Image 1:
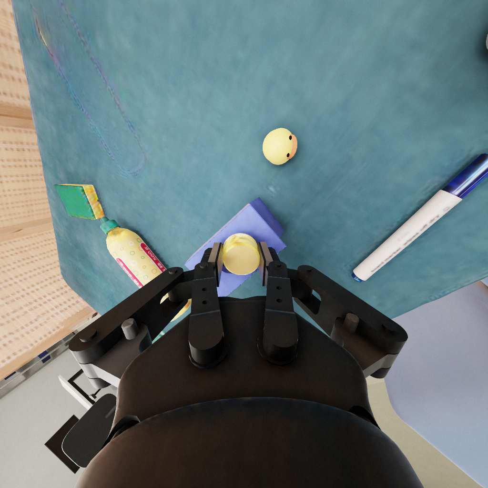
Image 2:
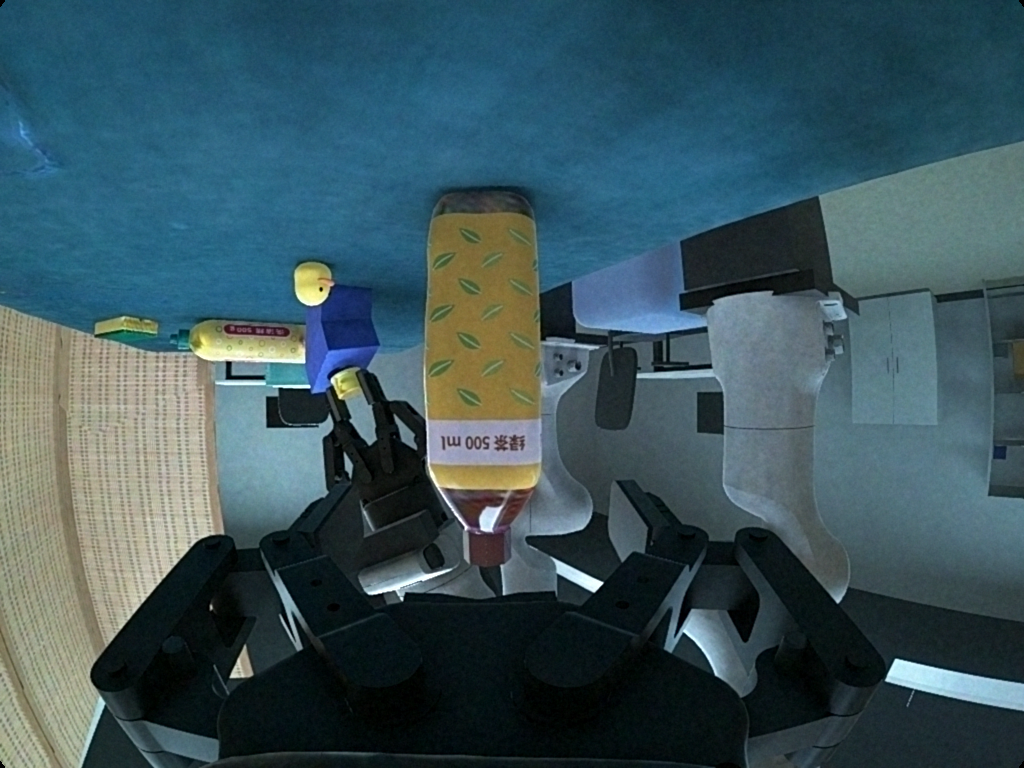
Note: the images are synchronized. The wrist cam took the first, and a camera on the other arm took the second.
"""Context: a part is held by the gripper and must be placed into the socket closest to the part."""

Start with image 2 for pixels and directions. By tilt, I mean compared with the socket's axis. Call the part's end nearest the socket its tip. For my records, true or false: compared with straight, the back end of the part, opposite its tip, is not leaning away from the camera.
False
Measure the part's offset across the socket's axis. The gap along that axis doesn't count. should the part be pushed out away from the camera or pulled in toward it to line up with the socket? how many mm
pushed out away from the camera, 15 mm
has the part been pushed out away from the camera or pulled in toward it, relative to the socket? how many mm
pulled in toward the camera, 15 mm
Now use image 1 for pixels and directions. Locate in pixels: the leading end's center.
[240, 249]
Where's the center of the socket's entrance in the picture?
[231, 258]
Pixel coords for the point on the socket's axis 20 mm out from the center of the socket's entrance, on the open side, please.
[230, 265]
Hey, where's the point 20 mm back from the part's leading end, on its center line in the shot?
[240, 259]
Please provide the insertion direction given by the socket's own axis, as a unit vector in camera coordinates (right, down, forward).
[-0.03, -0.24, 0.97]
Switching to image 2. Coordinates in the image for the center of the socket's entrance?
[342, 373]
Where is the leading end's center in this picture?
[345, 374]
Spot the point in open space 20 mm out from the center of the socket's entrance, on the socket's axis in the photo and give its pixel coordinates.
[347, 389]
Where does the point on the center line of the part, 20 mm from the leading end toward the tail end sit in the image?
[352, 391]
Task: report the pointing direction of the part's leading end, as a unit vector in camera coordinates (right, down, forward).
[-0.43, -0.89, 0.12]
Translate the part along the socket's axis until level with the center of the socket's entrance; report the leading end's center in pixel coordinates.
[343, 366]
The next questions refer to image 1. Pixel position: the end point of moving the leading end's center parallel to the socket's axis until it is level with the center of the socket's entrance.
[240, 246]
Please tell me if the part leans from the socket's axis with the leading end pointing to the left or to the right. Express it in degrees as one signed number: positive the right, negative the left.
-1.1
